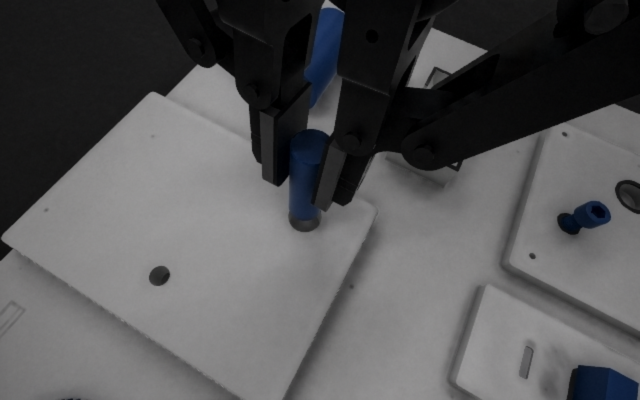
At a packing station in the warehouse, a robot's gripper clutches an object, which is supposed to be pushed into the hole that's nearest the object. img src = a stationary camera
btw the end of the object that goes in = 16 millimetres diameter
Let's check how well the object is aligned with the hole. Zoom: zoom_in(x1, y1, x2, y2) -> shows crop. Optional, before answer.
zoom_in(240, 120, 370, 250)
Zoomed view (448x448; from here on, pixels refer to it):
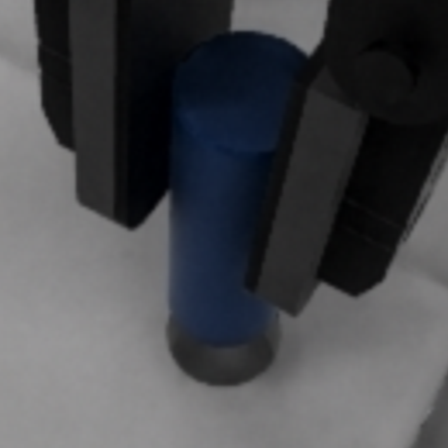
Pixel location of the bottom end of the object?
[223, 297]
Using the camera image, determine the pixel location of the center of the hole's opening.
[223, 332]
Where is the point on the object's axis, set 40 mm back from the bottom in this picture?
[242, 142]
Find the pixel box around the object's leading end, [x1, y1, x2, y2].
[167, 248, 278, 348]
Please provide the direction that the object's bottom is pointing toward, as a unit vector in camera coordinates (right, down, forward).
[-0.10, 0.44, 0.89]
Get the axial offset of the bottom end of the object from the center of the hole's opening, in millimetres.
7.9 mm
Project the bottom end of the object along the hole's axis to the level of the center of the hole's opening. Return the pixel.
[222, 317]
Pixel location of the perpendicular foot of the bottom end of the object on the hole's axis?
[225, 312]
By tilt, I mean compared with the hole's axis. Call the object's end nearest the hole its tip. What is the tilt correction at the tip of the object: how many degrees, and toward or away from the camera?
3° away from the camera
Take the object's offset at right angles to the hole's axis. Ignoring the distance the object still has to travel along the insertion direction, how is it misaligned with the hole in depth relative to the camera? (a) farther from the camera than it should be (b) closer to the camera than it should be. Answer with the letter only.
a
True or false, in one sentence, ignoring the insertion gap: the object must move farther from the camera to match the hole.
False, it must not move farther from the camera.
